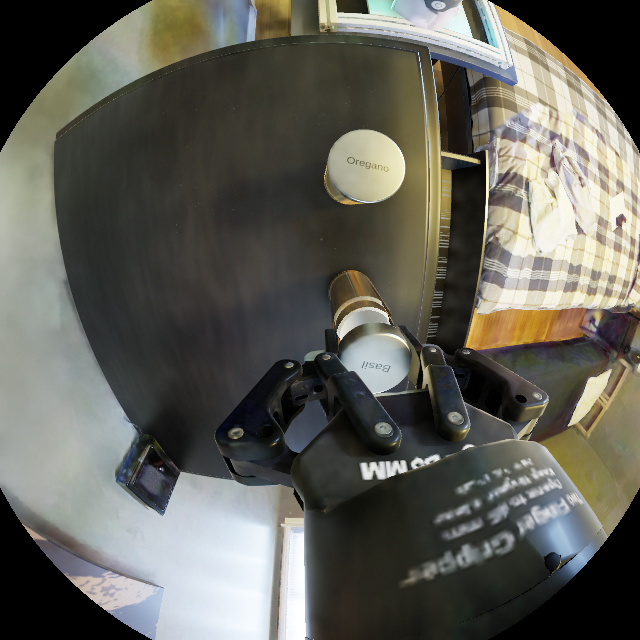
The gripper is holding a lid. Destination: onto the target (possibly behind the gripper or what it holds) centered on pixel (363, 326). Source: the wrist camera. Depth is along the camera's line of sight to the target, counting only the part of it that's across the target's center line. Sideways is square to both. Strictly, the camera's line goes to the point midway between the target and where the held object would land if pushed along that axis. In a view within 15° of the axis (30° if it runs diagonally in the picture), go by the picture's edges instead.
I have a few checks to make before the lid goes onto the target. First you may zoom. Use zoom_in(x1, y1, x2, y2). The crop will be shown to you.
zoom_in(310, 270, 450, 410)
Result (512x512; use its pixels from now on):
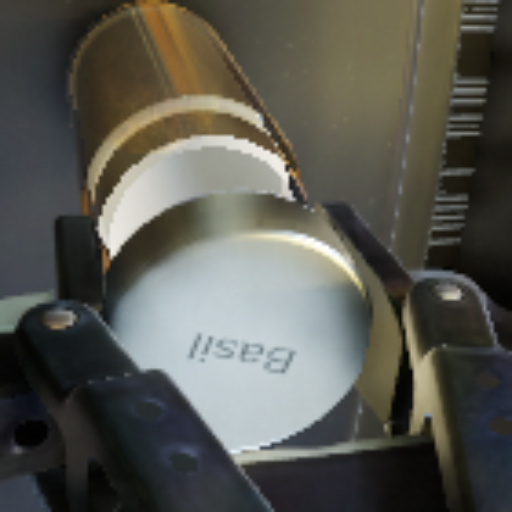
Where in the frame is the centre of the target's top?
(194, 205)
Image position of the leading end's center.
(225, 304)
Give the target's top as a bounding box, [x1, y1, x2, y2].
[84, 101, 300, 298]
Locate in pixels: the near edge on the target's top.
(159, 109)
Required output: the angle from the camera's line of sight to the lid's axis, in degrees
37
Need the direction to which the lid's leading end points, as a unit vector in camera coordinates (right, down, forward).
[-0.01, -0.45, 0.89]
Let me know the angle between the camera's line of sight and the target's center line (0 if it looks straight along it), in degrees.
29
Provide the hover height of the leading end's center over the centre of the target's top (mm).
28.9
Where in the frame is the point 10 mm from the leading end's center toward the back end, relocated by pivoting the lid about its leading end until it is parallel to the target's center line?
(237, 338)
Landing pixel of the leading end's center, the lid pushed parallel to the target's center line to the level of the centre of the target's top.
(197, 223)
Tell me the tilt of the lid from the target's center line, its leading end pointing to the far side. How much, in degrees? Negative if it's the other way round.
-1
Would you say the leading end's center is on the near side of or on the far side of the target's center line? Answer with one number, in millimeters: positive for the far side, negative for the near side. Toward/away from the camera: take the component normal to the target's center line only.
4.0
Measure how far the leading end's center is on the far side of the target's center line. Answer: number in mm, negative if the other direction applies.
4.0
